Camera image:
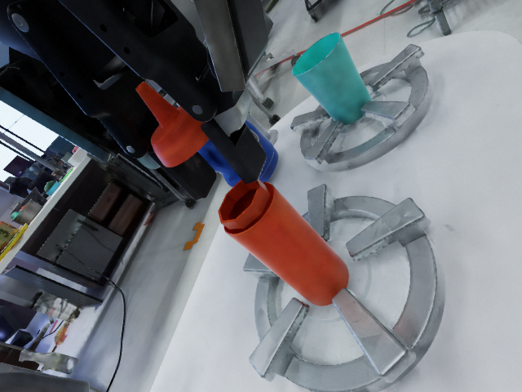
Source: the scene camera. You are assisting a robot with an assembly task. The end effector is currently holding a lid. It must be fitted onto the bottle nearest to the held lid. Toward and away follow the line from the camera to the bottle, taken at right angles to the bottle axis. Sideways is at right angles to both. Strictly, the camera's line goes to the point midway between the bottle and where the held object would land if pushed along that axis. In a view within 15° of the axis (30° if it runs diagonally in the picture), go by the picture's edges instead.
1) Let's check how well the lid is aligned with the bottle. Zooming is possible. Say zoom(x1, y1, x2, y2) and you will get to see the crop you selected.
zoom(100, 70, 330, 300)
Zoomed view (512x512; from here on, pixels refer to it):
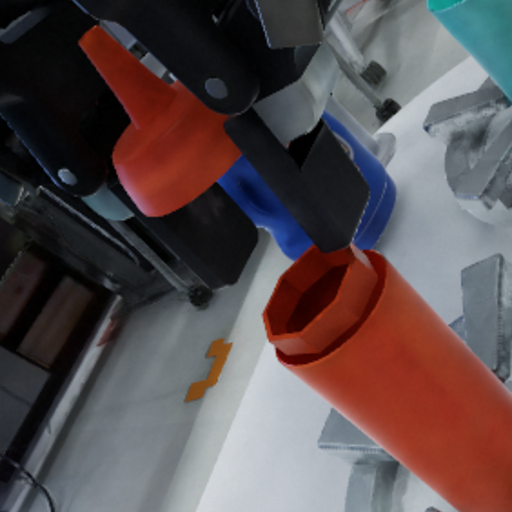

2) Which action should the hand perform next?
Tilt the lid's back end 4° down in the image and 4° away from the camera, pivoting on its leading end. Shift the lid 7 mm down in the image and 14 mm toward the camera. Then guide it straight on.

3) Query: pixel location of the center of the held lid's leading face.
[202, 156]

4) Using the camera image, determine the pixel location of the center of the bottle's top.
[306, 287]

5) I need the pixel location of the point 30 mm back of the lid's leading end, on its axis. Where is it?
[91, 48]

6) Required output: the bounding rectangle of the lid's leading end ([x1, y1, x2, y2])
[144, 98, 264, 219]

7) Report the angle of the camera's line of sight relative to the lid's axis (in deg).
72°

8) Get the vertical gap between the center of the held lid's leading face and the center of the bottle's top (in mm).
33 mm

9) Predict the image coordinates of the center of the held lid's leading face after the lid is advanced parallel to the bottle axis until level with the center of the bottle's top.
[307, 246]

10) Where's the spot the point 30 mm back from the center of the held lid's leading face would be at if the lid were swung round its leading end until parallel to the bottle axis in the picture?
[83, 55]

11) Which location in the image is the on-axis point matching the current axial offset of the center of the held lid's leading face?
[192, 194]
